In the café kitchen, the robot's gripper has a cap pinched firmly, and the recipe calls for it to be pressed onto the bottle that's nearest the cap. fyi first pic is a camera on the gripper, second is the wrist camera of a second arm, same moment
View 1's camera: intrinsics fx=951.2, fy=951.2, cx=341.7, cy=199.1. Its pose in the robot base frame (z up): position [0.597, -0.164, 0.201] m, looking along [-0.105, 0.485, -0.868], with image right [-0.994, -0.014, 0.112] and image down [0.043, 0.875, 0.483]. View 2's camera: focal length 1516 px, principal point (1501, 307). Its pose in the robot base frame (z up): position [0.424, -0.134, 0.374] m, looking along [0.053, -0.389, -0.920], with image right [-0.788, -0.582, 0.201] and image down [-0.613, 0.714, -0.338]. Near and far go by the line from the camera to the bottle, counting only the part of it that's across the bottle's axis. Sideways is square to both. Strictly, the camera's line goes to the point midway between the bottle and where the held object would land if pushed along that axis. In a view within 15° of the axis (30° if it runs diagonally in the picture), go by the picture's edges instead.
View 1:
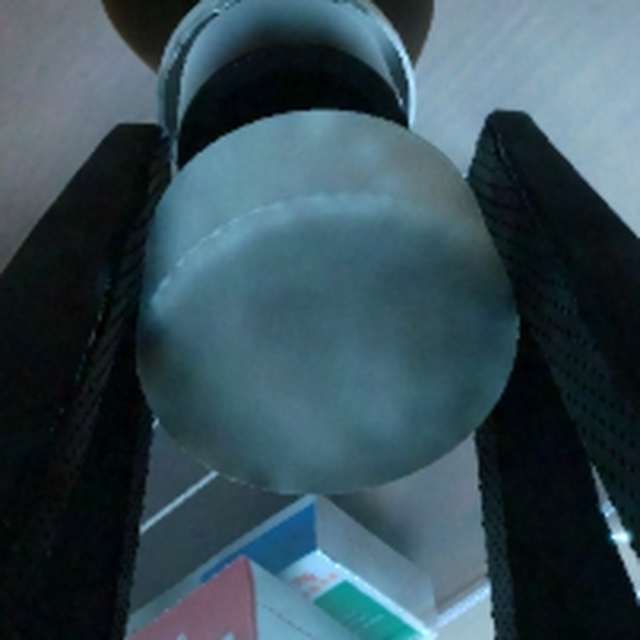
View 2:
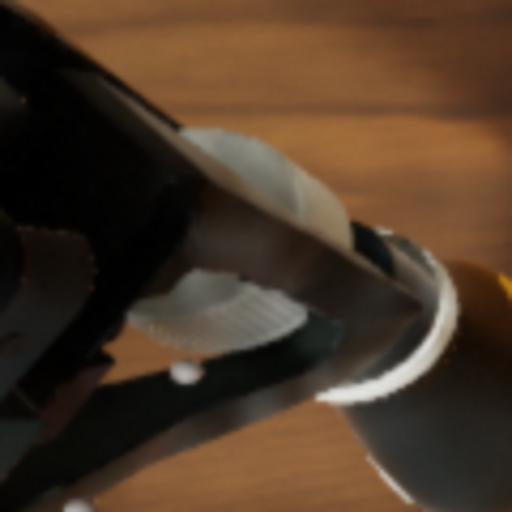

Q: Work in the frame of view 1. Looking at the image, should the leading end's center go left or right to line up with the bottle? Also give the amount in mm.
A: Left, 0.4 mm
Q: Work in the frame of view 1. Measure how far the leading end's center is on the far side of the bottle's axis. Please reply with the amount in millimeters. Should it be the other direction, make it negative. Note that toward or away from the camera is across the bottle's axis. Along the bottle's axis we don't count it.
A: 2.4
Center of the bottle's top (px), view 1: (295, 157)
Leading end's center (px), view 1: (317, 265)
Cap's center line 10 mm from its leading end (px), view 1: (327, 333)
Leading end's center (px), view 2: (236, 256)
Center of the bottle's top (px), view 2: (306, 283)
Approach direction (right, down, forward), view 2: [-0.20, 0.34, 0.92]
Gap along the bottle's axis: 17.2 mm
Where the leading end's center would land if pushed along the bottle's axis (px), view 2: (297, 296)
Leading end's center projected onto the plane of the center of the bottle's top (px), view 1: (303, 176)
